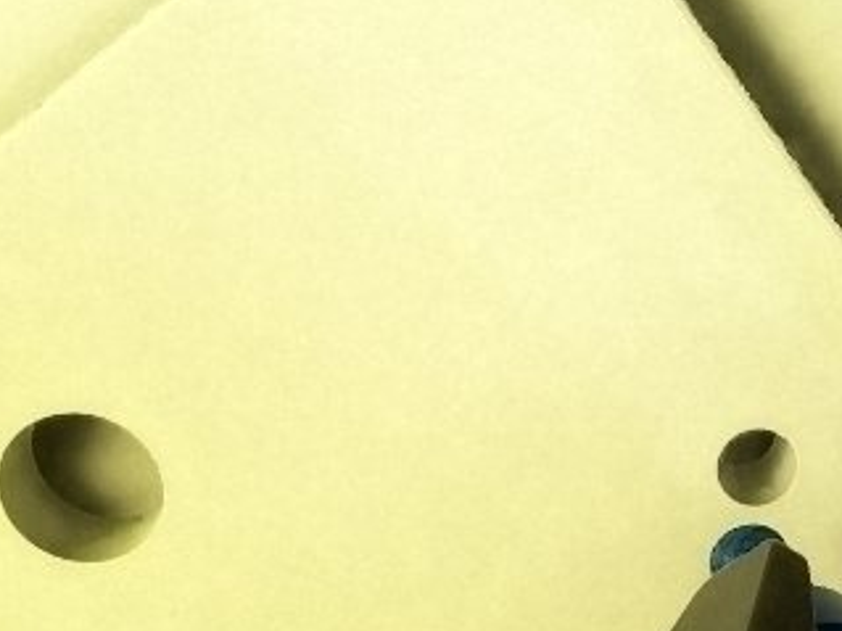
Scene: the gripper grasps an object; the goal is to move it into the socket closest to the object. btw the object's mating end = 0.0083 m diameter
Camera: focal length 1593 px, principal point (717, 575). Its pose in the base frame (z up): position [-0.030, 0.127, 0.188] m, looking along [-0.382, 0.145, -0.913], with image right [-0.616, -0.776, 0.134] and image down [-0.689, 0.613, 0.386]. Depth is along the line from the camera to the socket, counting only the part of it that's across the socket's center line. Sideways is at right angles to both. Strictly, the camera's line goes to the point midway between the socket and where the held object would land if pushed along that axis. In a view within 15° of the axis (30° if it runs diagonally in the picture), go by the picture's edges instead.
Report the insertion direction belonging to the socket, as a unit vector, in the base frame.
[0.00, 0.00, -1.00]
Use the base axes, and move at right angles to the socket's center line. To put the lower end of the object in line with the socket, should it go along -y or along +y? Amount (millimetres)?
-y, 5.2 mm
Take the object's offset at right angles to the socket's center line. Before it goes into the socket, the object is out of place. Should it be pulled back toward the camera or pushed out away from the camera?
Pulled back
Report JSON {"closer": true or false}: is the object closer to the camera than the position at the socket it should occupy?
{"closer": false}
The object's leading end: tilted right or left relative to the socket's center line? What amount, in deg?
left, 4°
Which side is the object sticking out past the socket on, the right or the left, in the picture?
left
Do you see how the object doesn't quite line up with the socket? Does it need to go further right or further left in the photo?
It needs to go further right.
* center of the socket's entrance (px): (757, 468)
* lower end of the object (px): (747, 558)
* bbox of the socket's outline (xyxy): [718, 430, 796, 505]
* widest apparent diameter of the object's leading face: 81 px
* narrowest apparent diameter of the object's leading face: 71 px
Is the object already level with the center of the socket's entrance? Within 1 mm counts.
no
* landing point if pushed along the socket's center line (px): (724, 499)
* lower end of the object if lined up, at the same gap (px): (784, 524)
